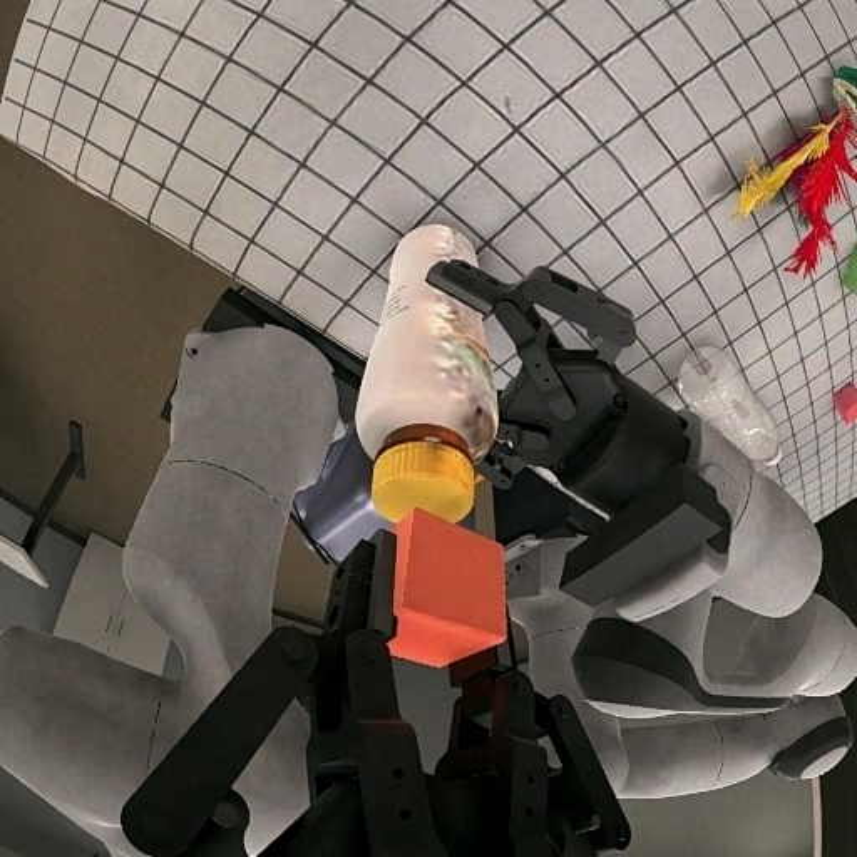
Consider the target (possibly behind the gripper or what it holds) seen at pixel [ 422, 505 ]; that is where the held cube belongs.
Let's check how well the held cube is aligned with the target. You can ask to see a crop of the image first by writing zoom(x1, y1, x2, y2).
zoom(290, 430, 570, 710)
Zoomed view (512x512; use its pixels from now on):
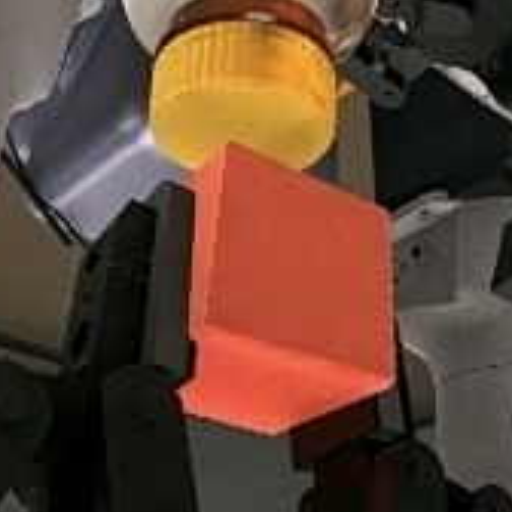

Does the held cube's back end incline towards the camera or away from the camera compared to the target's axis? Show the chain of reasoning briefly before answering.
Leading end at [259, 219]
30 mm back along its center line: [247, 364]
If it were straight, that would be at [253, 372]
The difference has a component of 5.6 px towards the camera
At about 1.5 px/mm, that's 5.6 / 1.5 = 3.7 mm
Its back end leans asin(3.7 / 30) = 7° that way, so its leading end points away from the camera
Final answer: Towards

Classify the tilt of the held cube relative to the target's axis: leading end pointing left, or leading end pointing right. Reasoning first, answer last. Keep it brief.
Leading end at [259, 219]
30 mm back along its center line: [247, 364]
If it were straight, that would be at [253, 372]
The difference has a component of 6.2 px left
At about 5.93 px/mm, that's 6.2 / 5.93 = 1.0 mm
Its back end leans asin(1.0 / 30) = 2° that way, so its leading end points right
Final answer: Right

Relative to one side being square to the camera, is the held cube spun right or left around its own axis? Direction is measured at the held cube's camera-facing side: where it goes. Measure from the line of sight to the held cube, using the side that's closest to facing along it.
Right

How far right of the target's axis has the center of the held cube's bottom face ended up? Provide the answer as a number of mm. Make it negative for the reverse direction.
4.4

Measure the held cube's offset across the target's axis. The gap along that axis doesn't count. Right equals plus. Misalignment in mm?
4.4 mm

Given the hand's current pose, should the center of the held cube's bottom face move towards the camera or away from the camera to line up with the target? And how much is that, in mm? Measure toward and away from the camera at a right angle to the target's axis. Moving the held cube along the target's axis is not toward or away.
1.5 mm away

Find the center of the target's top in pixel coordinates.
[241, 138]

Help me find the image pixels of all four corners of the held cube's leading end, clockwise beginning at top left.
[135, 225], [229, 134], [392, 208], [282, 282]

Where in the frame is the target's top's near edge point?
[242, 83]

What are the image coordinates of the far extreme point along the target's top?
[239, 182]

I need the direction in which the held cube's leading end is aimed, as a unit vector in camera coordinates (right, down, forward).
[0.07, -0.64, 0.77]

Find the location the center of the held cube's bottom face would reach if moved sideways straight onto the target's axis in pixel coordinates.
[236, 221]

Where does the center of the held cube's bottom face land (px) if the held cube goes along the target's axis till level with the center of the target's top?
[262, 135]
